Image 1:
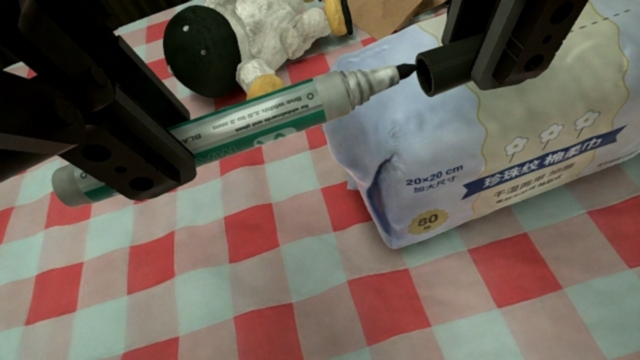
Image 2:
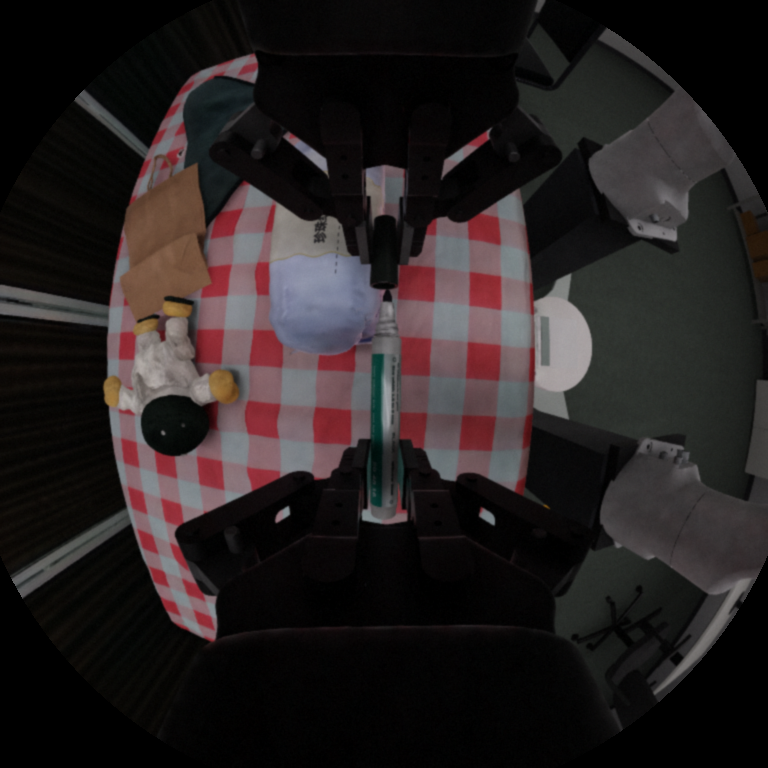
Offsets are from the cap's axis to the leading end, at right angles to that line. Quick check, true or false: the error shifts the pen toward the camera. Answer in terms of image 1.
True

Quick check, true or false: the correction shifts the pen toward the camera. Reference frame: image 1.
False

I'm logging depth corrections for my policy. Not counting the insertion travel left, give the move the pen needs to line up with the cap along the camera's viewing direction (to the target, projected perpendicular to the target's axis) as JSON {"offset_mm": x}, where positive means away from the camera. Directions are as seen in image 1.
{"offset_mm": 6}

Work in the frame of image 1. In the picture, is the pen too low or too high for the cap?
It's too high in the picture.

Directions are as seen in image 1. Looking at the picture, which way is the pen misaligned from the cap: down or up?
Up

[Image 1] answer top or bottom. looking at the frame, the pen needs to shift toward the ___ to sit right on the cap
bottom
